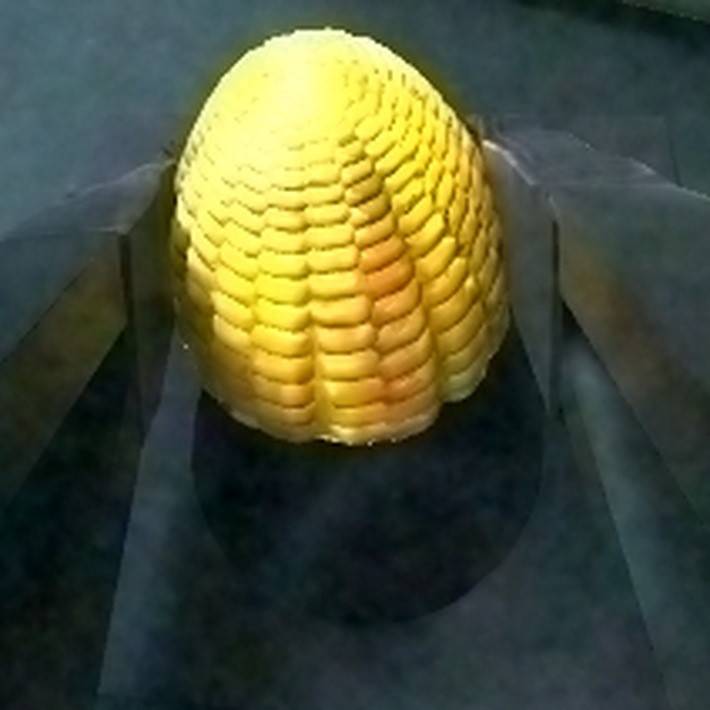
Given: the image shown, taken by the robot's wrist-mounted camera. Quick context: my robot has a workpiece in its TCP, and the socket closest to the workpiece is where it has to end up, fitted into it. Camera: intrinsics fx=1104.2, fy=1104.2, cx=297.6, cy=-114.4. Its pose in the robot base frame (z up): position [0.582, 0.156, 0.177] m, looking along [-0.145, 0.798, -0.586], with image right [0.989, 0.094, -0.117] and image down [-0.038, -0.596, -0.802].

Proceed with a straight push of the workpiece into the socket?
No. Shift the workpiece 9 mm closer to the camera. Then push it straight in.
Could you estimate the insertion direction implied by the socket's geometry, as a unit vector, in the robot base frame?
[0.00, 0.00, -1.00]
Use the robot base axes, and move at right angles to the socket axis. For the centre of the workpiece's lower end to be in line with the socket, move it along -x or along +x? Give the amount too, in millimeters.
2 mm +x
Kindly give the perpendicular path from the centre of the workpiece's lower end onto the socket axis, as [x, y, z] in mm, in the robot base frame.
[1.7, -8.7, 0.0]
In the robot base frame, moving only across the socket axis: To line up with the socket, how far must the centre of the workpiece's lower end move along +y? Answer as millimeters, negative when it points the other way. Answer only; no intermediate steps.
-9
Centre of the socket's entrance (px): (364, 427)
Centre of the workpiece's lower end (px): (342, 285)
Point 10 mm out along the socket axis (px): (357, 382)
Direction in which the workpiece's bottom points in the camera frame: [0.12, 0.79, 0.61]
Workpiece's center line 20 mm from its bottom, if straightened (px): (325, 176)
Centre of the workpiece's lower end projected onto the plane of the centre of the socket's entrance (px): (354, 359)
